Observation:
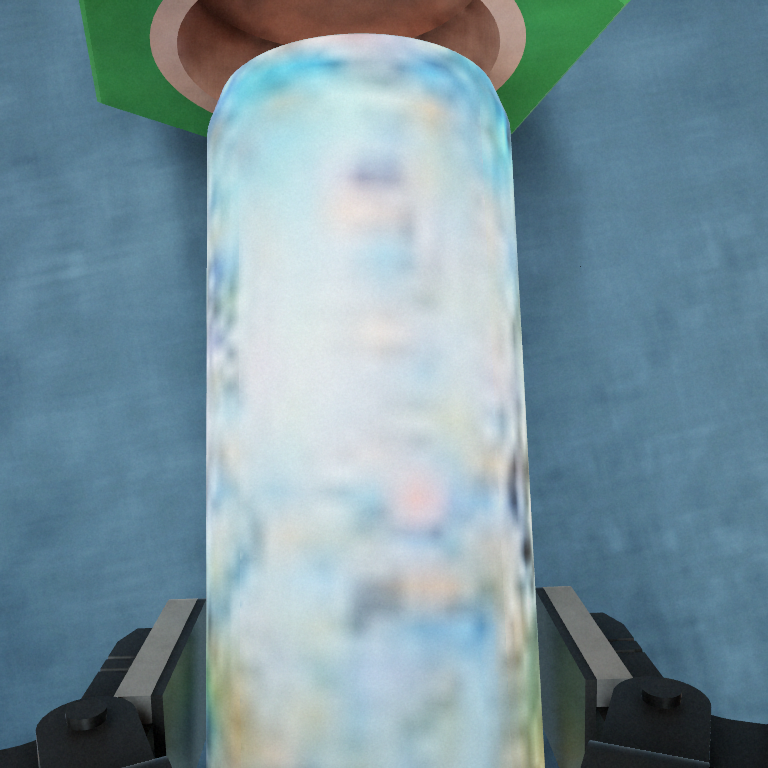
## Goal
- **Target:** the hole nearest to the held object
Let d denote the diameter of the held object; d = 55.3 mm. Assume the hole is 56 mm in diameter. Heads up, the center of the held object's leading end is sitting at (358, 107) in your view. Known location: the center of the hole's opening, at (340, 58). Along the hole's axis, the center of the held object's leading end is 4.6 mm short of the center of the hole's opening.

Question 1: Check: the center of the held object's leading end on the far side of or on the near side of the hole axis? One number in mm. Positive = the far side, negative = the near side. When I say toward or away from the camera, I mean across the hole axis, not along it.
9.2
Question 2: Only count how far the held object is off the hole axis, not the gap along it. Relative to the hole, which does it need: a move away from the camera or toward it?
toward
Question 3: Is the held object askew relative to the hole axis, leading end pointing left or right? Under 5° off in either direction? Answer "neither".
neither
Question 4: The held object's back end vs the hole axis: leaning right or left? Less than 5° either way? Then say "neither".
neither
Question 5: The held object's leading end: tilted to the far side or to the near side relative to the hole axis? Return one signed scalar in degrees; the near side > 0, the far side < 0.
0
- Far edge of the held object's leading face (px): (359, 163)
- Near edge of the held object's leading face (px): (357, 29)
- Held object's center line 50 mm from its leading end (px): (365, 371)
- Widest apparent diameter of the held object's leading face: 277 px
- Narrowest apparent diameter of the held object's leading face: 133 px
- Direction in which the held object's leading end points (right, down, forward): [-0.03, -0.99, 0.15]
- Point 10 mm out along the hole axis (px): (341, 111)
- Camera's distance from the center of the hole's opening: 16.0 cm
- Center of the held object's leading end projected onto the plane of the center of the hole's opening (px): (358, 84)
